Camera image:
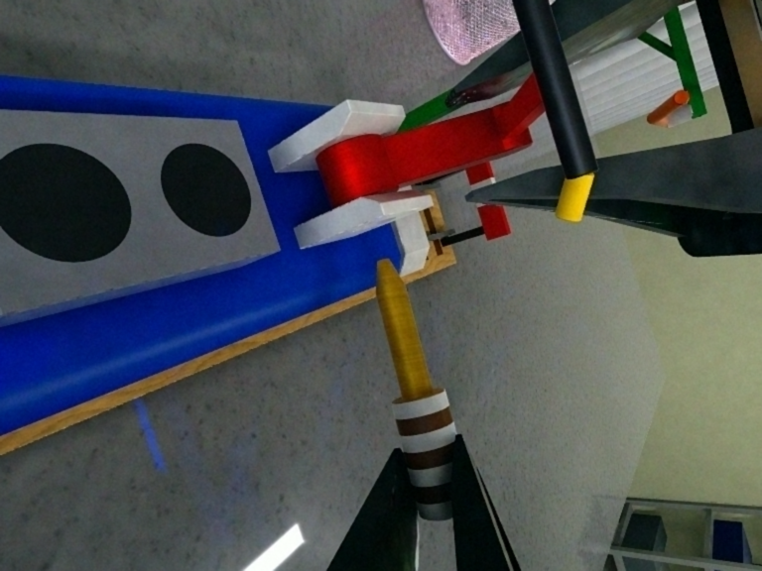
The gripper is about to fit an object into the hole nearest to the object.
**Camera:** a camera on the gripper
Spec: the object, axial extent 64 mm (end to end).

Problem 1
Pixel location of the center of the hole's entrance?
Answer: (374, 224)

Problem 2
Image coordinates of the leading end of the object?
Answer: (383, 260)

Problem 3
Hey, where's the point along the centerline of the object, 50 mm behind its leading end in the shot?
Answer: (432, 453)

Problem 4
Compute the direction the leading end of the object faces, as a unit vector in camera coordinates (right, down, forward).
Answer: [-0.25, -0.96, 0.12]

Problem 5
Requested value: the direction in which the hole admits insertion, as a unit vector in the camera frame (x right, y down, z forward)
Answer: [-0.29, -0.95, -0.07]

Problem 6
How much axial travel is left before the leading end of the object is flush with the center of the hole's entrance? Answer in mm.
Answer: 9.5 mm

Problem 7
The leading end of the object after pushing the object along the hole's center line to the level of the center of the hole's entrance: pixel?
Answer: (372, 225)

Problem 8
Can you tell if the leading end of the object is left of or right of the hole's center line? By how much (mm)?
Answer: Left, 0.6 mm

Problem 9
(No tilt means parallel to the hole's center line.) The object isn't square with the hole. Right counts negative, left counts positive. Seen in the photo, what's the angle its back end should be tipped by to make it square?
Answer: -2°

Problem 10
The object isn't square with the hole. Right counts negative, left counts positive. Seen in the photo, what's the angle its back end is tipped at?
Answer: 2°

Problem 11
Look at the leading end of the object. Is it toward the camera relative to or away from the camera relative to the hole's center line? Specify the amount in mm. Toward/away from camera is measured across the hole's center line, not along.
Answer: Can't tell exactly from this view: somewhere between 6.0 mm toward and 12.0 mm away. A closer look or another angle would help.

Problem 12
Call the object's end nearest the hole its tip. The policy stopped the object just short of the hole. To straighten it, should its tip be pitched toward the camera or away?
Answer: Its tip should be pitched toward the camera.

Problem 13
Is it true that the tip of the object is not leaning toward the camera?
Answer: Yes

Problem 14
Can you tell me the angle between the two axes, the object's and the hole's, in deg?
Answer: 11 degrees
